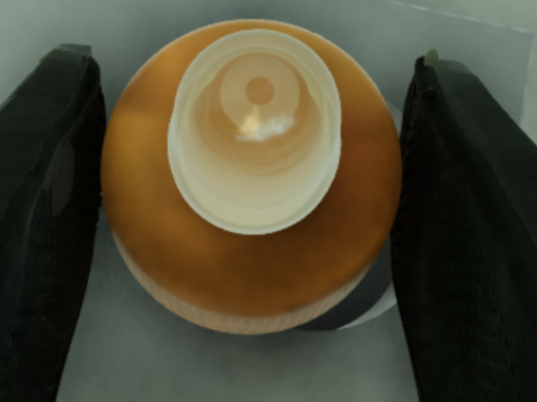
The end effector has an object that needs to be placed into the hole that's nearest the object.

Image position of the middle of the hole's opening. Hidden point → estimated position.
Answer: (314, 198)
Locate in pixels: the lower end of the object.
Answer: (249, 186)
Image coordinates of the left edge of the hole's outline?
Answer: (188, 197)
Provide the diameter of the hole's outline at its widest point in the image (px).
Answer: 258 px
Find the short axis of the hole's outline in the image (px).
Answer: 250 px
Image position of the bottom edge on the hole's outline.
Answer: (317, 331)
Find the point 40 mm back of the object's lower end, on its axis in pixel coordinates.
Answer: (253, 97)
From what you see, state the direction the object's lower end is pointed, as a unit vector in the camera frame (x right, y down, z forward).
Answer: [-0.01, 0.35, 0.94]
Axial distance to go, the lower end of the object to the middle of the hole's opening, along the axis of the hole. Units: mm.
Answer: Can't tell exactly when looking along the axis: about 9 to 24 mm. A side view would help.
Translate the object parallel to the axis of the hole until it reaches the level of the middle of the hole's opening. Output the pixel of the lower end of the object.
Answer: (246, 206)
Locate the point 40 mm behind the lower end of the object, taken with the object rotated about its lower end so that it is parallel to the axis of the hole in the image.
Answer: (259, 108)
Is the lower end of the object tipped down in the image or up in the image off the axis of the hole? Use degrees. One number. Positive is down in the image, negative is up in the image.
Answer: 1.3
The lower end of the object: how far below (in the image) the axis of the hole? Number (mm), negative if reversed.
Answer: 1.1
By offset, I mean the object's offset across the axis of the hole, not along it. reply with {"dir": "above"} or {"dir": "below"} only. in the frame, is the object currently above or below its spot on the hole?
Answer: {"dir": "below"}
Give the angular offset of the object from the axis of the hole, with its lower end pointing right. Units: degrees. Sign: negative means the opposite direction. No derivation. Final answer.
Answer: 0.7
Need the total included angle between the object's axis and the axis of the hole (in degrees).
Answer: 1.5 degrees
